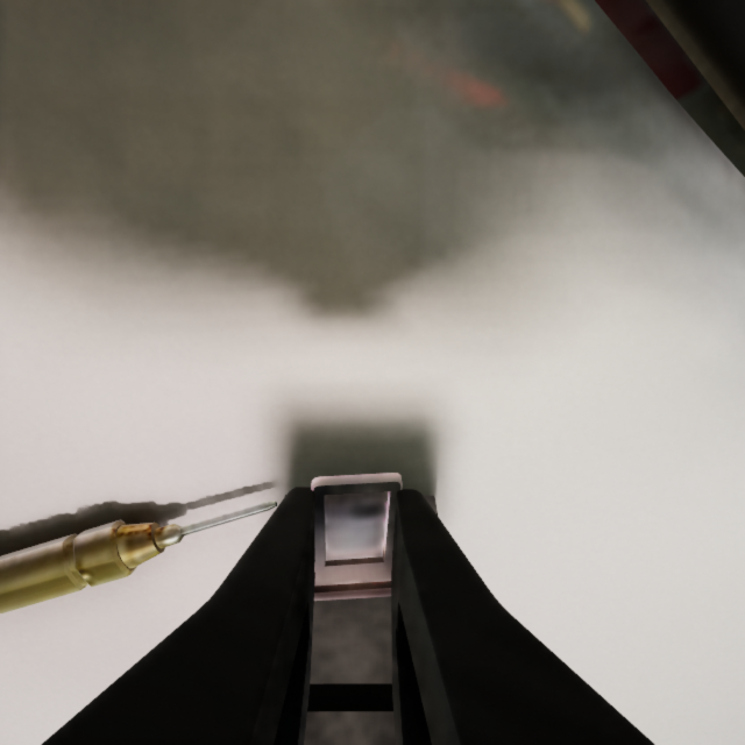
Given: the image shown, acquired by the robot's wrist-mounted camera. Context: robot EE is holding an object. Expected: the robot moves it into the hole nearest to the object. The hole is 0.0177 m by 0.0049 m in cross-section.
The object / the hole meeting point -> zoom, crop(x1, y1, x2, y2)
crop(200, 380, 550, 730)
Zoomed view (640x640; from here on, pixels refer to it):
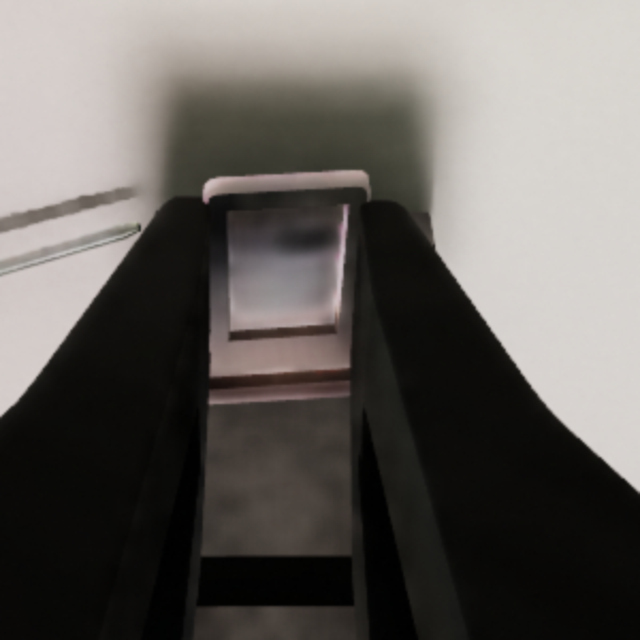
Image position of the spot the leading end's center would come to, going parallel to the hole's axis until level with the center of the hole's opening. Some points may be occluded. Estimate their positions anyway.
x=273, y=552
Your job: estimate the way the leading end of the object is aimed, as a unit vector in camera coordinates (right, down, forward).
[0.02, 0.83, 0.55]
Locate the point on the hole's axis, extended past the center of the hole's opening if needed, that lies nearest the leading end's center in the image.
x=310, y=417
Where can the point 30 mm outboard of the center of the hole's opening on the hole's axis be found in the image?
x=315, y=309
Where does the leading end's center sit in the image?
x=280, y=389
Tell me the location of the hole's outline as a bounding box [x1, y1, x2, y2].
[192, 555, 412, 606]
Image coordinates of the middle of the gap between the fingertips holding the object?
x=282, y=260
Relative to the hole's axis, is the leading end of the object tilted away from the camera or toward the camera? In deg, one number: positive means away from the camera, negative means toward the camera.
1.9
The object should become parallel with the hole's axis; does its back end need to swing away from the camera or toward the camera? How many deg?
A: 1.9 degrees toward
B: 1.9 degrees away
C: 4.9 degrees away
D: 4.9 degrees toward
B
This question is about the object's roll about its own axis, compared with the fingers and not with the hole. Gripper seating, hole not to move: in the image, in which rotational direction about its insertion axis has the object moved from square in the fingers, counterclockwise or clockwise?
Counterclockwise
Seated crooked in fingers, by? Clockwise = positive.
-3.7°
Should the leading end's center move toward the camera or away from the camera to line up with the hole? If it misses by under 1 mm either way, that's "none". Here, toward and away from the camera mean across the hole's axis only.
Toward
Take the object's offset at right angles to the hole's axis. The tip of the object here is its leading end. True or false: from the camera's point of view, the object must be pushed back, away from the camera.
False
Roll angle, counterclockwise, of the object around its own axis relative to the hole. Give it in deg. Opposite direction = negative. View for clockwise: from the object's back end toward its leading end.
2.2
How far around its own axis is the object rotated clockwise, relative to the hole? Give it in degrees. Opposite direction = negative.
-2.2
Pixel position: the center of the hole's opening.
x=301, y=580
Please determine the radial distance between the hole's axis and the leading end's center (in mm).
3.6 mm
